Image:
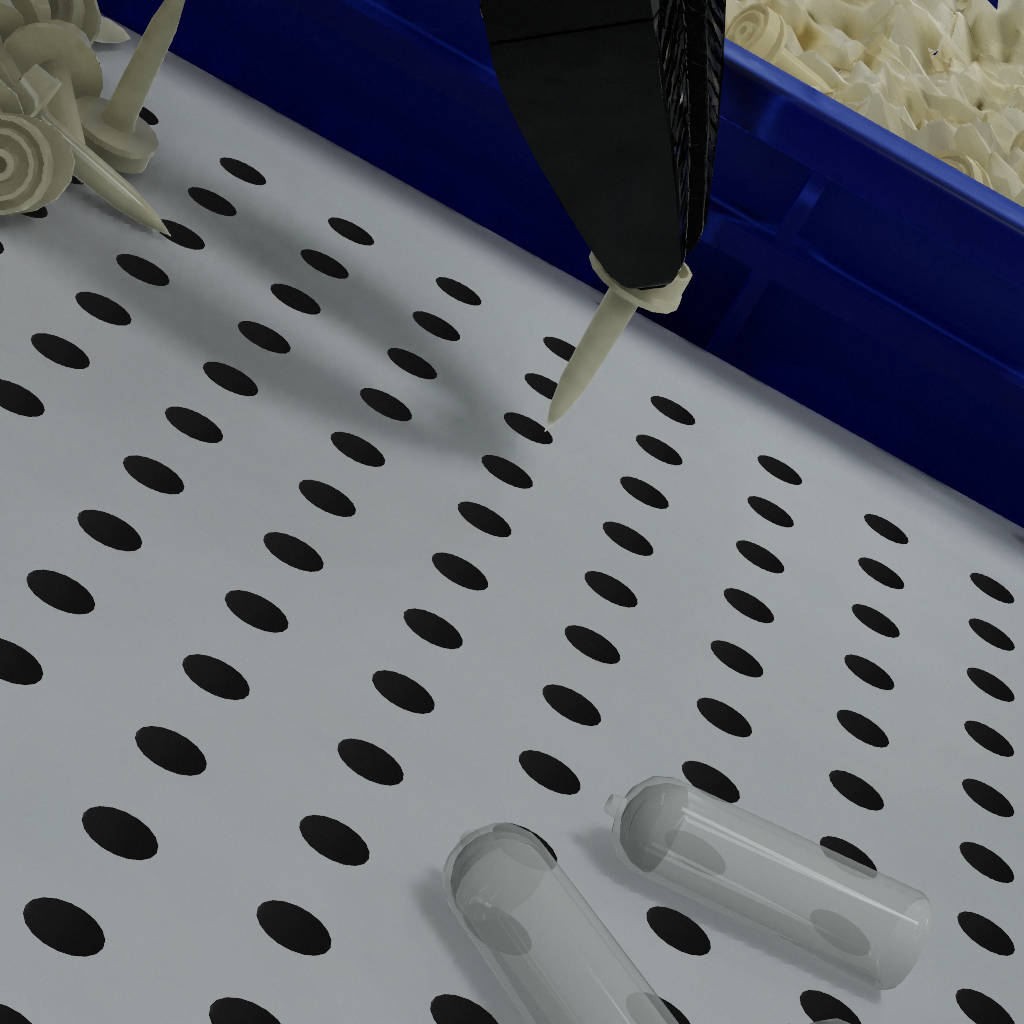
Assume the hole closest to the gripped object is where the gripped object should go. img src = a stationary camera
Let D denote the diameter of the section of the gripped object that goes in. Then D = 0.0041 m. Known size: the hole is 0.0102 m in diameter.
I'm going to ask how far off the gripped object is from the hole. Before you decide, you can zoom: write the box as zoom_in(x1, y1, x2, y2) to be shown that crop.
zoom_in(410, 290, 650, 530)
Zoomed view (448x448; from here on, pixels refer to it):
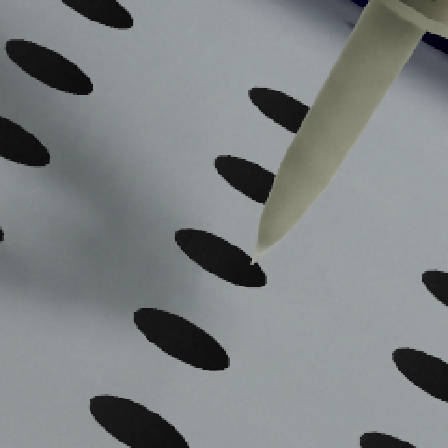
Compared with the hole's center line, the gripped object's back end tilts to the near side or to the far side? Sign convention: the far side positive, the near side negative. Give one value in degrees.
-1
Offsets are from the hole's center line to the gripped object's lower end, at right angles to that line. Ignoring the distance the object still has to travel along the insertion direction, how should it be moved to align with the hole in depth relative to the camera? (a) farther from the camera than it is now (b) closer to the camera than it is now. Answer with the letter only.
b
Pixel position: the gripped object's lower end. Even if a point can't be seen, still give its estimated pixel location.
(250, 266)
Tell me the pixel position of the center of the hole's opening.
(181, 339)
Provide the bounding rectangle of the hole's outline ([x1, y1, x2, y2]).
[133, 308, 229, 371]
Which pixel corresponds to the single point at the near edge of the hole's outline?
(171, 356)
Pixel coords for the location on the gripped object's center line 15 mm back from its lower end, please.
(326, 136)
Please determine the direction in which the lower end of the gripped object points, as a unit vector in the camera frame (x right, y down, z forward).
[-0.47, 0.80, 0.38]
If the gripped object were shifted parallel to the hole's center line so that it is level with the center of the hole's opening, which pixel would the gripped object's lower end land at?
(205, 345)
